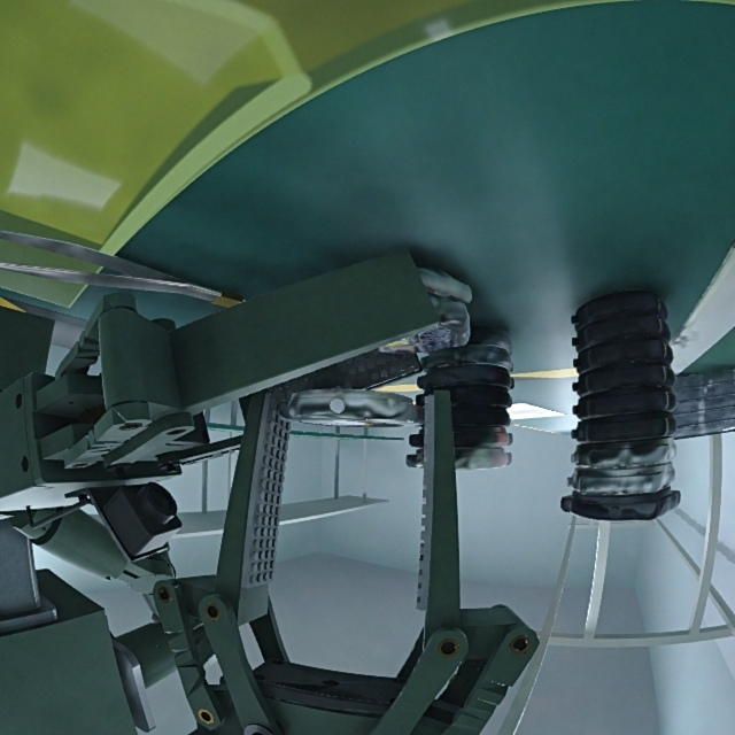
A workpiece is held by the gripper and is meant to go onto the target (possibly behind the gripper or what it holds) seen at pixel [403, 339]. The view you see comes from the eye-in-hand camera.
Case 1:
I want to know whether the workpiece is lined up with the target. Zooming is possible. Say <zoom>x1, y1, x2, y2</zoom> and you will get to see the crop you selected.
<zoom>200, 230, 640, 670</zoom>
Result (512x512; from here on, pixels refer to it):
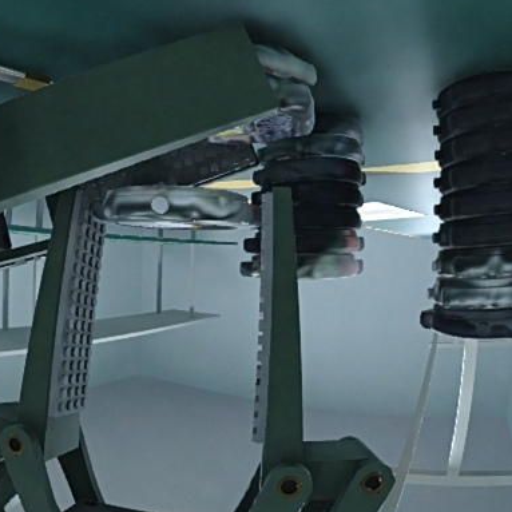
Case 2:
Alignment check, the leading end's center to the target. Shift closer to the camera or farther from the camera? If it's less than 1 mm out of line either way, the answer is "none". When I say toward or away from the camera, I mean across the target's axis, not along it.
closer
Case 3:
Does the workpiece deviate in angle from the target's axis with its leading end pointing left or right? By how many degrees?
right, 1 degree
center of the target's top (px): (237, 127)
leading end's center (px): (177, 195)
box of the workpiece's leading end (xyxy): [107, 184, 248, 203]
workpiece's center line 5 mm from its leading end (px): (176, 211)
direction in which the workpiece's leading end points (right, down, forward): [0.03, -0.98, 0.21]
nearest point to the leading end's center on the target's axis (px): (237, 194)
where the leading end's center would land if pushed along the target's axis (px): (179, 130)
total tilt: 1 degree
